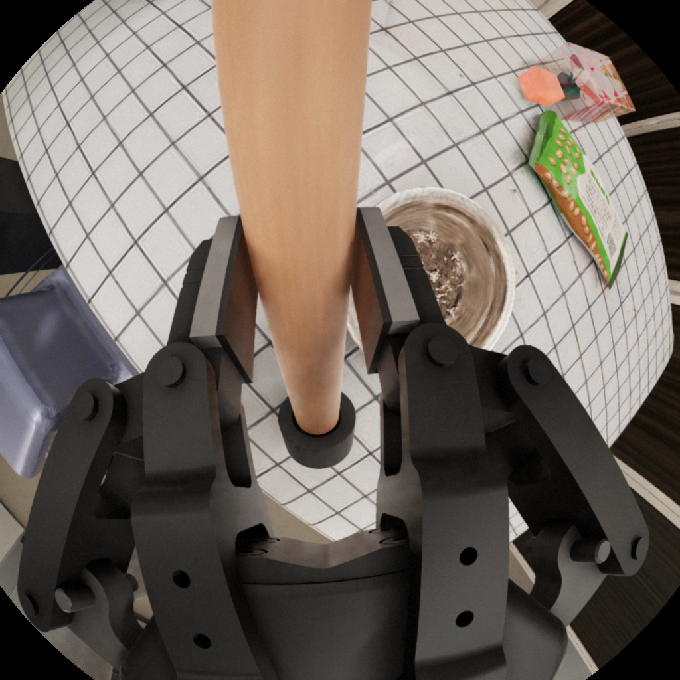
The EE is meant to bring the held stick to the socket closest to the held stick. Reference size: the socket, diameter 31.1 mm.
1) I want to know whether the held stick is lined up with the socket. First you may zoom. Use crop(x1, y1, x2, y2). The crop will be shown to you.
crop(250, 260, 440, 450)
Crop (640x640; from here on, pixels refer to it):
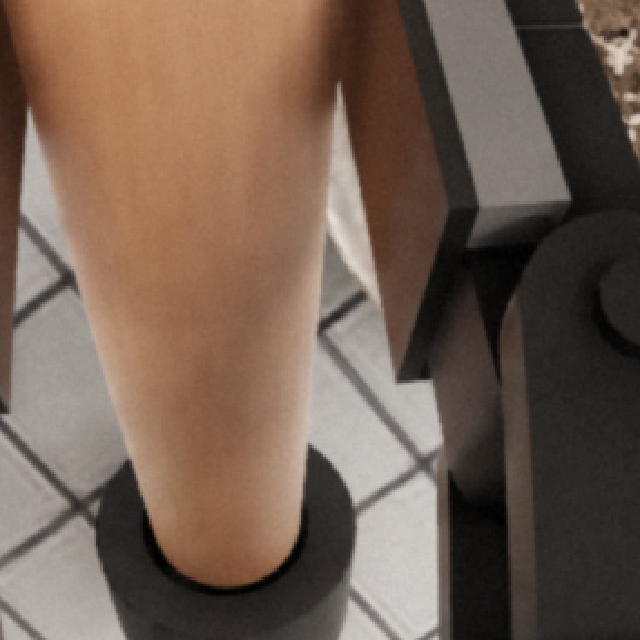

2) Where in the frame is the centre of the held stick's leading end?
(227, 520)

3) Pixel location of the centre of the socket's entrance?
(225, 521)

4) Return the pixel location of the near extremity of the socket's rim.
(232, 595)

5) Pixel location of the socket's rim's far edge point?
(218, 453)

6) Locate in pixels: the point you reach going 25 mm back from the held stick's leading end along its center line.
(221, 467)

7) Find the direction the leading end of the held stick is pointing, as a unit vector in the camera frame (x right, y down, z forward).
[-0.03, 0.56, 0.83]

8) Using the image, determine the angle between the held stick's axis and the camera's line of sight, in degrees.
19.6°

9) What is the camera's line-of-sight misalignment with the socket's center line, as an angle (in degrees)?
31.2°

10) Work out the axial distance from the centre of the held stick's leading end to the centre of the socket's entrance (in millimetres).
3.9 mm

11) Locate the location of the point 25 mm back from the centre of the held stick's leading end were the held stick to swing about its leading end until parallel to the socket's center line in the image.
(219, 440)

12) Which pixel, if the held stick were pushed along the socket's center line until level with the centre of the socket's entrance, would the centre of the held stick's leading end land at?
(228, 531)

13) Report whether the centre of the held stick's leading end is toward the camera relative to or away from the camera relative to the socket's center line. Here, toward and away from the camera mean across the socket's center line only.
toward

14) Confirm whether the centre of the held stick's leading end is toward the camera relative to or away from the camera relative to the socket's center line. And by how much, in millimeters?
toward, 2.2 mm

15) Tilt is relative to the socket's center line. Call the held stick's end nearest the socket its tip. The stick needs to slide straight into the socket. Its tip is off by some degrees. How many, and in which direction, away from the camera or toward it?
11.7 degrees, away from the camera.

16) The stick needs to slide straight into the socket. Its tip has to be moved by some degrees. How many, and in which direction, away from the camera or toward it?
11.7 degrees, toward the camera.
